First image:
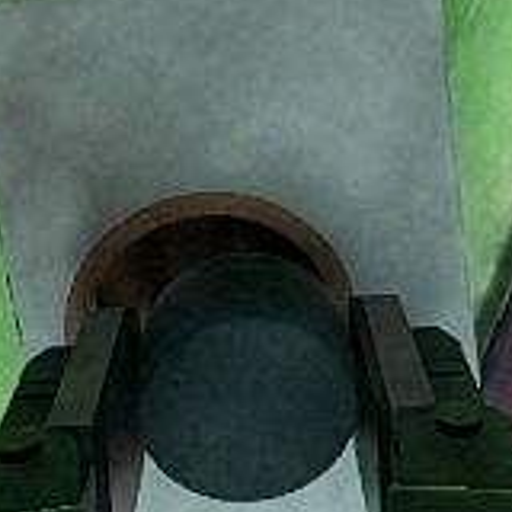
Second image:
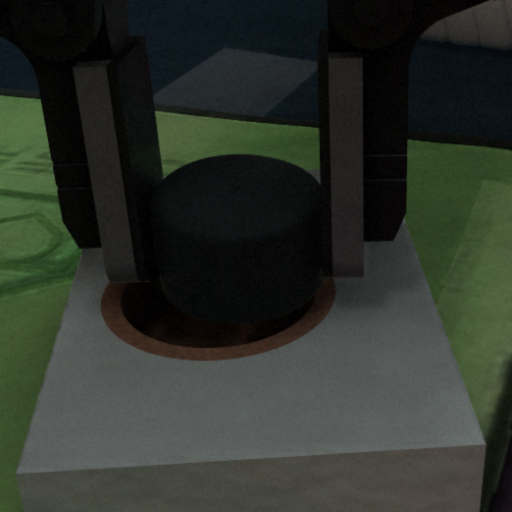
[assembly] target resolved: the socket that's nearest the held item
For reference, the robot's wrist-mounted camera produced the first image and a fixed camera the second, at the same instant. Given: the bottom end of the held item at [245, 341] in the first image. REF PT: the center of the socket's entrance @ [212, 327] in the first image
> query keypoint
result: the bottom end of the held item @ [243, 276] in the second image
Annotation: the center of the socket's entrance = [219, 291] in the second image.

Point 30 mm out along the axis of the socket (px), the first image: [212, 442]
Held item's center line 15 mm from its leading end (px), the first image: [248, 403]
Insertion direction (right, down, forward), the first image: [-0.09, -0.26, 0.96]
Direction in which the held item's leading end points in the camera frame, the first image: [-0.09, -0.34, 0.94]
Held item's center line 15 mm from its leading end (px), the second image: [237, 203]
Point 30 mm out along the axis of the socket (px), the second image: [206, 136]
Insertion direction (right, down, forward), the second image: [0.03, 0.87, 0.48]
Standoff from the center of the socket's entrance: 3.5 mm
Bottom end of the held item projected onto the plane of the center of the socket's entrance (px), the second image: [244, 292]
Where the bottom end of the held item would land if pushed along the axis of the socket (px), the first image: [244, 329]
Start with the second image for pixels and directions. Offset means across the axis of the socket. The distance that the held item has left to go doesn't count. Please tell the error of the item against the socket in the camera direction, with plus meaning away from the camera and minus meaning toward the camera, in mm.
-1.2 mm
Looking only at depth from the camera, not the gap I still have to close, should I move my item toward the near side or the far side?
Toward the far side.
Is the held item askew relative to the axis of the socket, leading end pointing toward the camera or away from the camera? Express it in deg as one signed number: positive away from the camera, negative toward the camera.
+4
